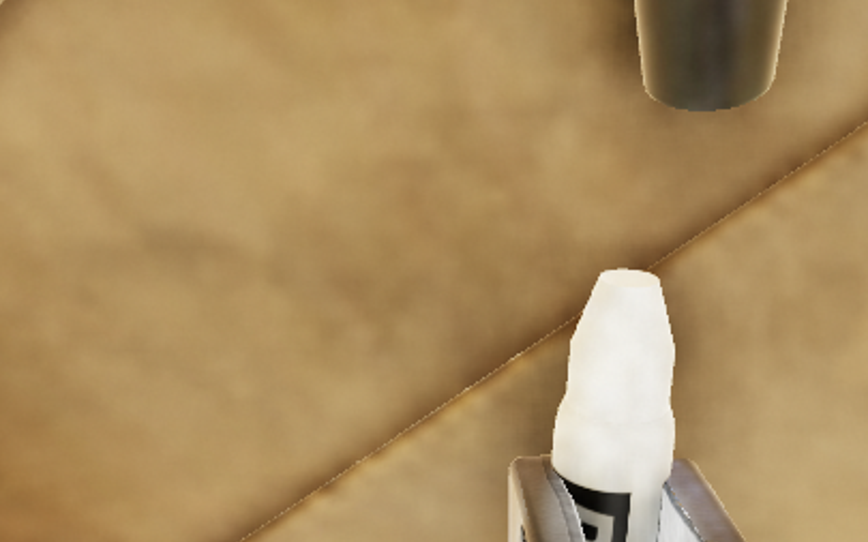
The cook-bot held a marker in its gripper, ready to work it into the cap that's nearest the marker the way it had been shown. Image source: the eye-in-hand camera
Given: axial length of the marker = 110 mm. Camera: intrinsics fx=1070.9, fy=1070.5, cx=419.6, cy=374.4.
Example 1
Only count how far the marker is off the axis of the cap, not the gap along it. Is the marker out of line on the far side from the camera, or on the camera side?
On the camera side, 4 mm.
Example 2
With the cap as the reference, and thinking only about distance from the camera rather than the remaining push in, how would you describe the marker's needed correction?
Further from the camera
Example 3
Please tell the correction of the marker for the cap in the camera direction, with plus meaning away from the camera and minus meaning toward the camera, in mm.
+4 mm
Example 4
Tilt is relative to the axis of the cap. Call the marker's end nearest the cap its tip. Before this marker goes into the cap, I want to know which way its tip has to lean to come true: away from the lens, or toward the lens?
Toward the lens
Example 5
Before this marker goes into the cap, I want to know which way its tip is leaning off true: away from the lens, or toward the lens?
Away from the lens
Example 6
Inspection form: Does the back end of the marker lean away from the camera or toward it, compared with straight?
The back end leans 18° toward the camera.
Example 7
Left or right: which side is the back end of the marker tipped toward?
Left
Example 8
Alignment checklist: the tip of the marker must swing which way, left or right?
left
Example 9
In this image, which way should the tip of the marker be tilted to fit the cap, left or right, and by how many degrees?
Left, 6 degrees
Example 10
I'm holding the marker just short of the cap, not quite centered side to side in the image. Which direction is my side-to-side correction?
Rightward.
